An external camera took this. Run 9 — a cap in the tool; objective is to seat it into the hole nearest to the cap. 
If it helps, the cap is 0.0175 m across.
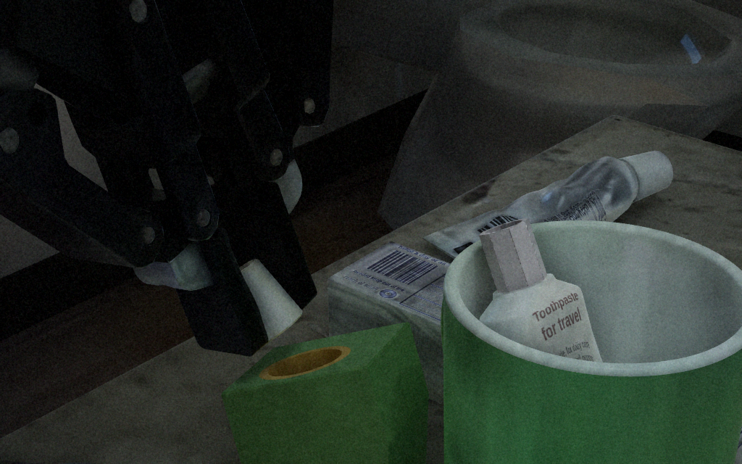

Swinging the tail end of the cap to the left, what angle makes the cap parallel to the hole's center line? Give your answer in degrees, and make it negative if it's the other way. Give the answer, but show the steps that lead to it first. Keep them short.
Leading end at [278, 331]
10 mm back along its center line: [256, 301]
If it were straight, that would be at [268, 296]
The difference has a component of 12.8 px to the left
At about 3.68 px/mm, that's 12.8 / 3.68 = 3.5 mm
Its tail end leans asin(3.5 / 10) = 20° that way, so its leading end points to the right
So: -20
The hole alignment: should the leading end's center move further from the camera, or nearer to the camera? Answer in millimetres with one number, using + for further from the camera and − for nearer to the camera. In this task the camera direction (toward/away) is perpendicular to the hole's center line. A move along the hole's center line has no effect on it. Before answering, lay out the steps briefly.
Leading end at [278, 331], hole at [305, 362]
Gap along the axis ≈ 9.7 mm
Pushed straight in, it lands at [287, 364]
Its miss has a component of 2.9 px further from the camera
Scale that way ≈ 0.81 px/mm
Offset = 2.9 / 0.81 = 3.6 mm
So: -3.6
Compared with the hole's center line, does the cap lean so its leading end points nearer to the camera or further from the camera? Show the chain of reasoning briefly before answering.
If it were straight, the cap would be seen about 78° from end-on
It's seen about 82° from end-on
Its tail end leans 82 - 78 = 4° further from the camera, so its leading end points nearer to the camera
So: Nearer
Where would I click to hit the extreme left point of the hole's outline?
[267, 373]
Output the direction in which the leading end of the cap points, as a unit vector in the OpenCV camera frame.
[0.58, 0.80, 0.12]
